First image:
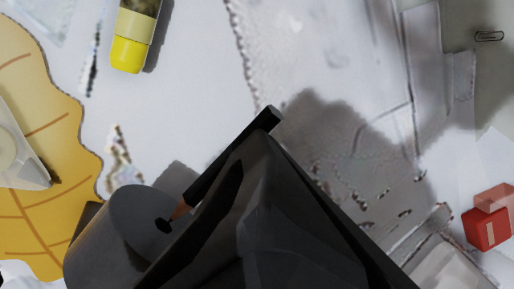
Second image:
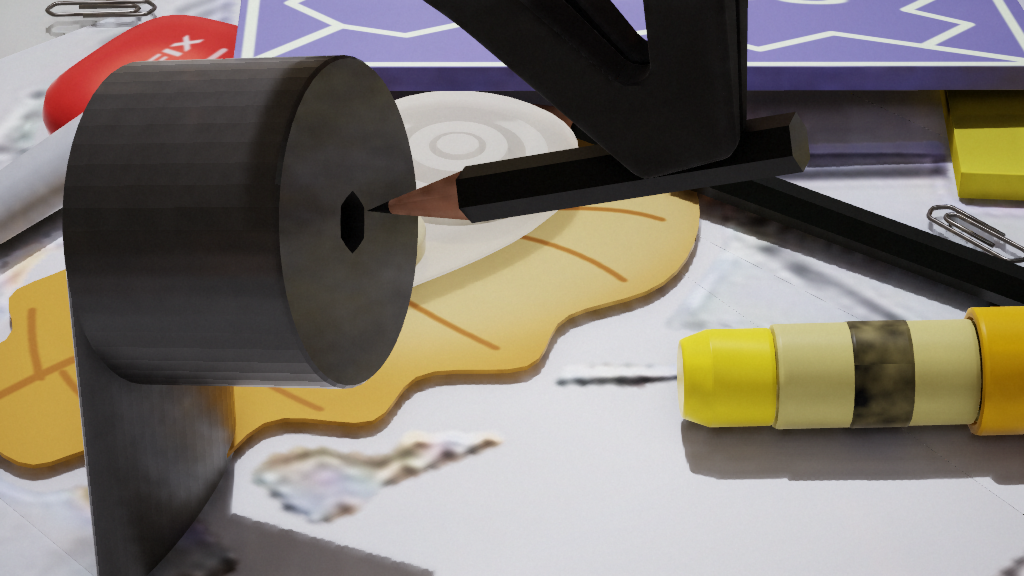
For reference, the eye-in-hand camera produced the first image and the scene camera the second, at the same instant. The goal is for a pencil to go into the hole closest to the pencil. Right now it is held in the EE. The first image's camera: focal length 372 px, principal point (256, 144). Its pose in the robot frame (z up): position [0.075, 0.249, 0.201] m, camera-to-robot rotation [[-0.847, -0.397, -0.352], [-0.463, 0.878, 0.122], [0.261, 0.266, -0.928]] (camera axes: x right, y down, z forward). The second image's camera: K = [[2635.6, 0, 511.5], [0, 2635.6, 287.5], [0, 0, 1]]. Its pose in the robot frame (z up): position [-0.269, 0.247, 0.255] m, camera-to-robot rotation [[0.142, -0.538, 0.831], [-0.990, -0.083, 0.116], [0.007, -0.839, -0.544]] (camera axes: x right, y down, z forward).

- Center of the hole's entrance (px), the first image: (163, 225)
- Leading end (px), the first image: (167, 224)
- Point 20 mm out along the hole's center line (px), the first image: (193, 191)
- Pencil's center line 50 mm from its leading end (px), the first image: (248, 140)
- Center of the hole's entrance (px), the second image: (352, 222)
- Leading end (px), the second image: (366, 210)
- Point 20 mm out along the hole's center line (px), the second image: (484, 221)
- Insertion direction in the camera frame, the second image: [-0.93, -0.01, 0.37]
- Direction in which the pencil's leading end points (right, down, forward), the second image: [-0.90, 0.13, 0.43]
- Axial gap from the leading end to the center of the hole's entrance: 2.7 mm
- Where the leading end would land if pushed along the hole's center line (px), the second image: (349, 211)
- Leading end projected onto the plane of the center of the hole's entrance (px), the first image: (163, 228)
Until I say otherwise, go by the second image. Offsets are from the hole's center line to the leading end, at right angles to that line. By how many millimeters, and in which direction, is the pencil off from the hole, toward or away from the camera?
1.0 mm toward the camera
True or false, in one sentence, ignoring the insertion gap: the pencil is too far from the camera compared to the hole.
False, it is not too far from the camera.
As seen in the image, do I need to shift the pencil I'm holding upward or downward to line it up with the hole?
downward
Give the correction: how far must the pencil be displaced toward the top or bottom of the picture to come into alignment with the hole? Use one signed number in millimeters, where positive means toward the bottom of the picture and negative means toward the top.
+1.6 mm
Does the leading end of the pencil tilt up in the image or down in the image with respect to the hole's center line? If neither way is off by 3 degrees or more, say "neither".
Down
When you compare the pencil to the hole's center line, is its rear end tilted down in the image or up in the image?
Up
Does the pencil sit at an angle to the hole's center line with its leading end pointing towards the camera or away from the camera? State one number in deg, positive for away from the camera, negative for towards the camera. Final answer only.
4
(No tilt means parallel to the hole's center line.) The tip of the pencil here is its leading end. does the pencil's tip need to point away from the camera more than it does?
no
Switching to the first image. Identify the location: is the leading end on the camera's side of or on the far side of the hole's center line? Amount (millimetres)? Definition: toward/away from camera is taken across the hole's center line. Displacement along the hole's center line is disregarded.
Camera's side, 1.7 mm
